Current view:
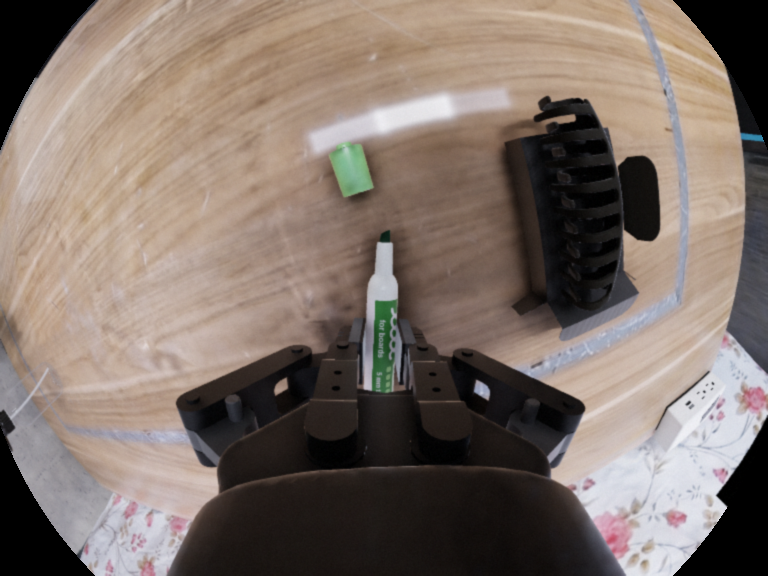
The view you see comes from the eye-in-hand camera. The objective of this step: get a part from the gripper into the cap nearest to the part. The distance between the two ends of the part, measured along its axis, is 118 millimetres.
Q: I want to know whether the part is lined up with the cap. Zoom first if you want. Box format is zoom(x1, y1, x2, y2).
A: zoom(280, 150, 440, 310)
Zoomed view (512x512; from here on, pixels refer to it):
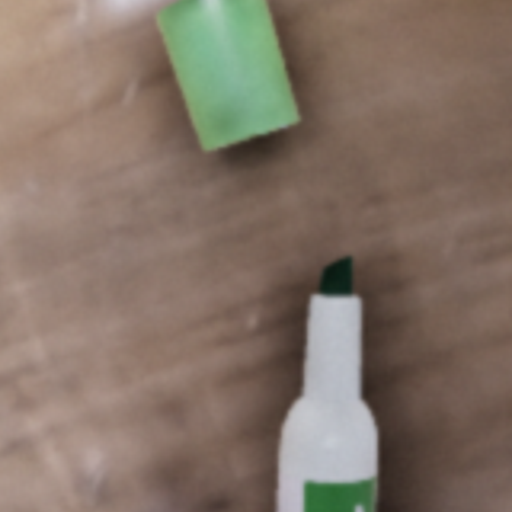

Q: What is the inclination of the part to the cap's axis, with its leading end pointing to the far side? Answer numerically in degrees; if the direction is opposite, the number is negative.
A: 6

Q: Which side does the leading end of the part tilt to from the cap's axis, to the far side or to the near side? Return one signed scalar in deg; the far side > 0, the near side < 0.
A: 6

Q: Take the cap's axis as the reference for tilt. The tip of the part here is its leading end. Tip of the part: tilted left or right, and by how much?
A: Right by 20°

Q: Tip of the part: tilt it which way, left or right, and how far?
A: 20° to the left

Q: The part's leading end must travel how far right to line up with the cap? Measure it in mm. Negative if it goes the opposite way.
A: -8.0
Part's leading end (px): (342, 255)
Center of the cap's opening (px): (251, 136)
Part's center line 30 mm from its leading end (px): (334, 440)
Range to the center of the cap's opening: 14.3 cm
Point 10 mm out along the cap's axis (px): (270, 196)

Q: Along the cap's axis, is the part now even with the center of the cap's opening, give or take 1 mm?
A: No
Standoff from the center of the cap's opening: 22.3 mm
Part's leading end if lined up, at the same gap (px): (294, 269)
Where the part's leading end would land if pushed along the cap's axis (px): (301, 121)
